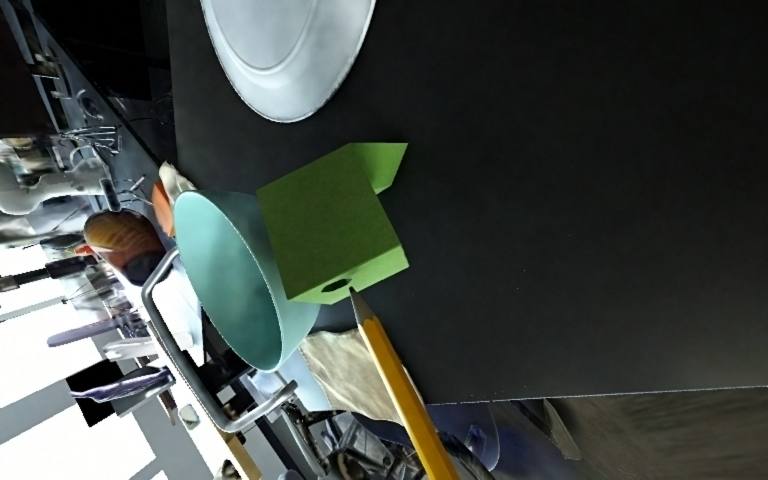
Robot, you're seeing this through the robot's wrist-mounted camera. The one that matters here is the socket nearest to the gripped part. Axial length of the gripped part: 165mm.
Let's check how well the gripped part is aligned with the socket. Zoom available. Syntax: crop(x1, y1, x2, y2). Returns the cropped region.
crop(280, 200, 430, 350)
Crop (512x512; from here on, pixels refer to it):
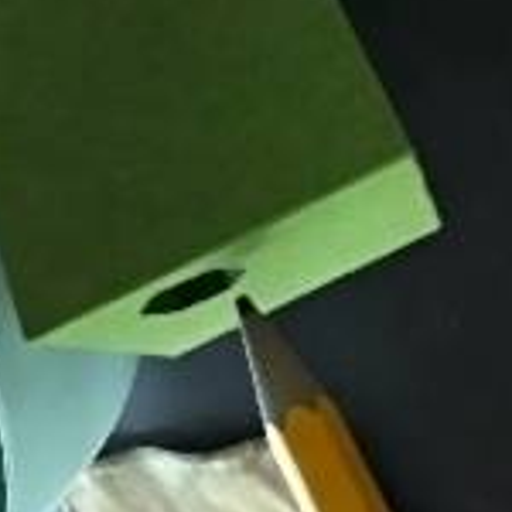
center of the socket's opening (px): [194, 291]
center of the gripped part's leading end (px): [239, 296]
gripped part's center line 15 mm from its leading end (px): [300, 420]
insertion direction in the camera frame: [-0.41, -0.85, 0.34]
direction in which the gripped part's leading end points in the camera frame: [-0.48, -0.81, 0.34]
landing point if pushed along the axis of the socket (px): [226, 262]
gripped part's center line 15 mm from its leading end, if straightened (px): [290, 425]
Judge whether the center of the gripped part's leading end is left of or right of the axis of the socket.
right
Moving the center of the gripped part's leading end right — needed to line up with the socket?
no
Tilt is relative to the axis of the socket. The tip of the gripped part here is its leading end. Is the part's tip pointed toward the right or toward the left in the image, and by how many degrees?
Toward the left, 4.6°
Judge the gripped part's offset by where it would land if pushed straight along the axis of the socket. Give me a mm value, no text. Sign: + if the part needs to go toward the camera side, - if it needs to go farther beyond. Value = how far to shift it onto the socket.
-6.9
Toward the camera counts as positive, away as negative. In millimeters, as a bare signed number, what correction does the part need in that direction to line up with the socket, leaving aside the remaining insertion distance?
-6.9
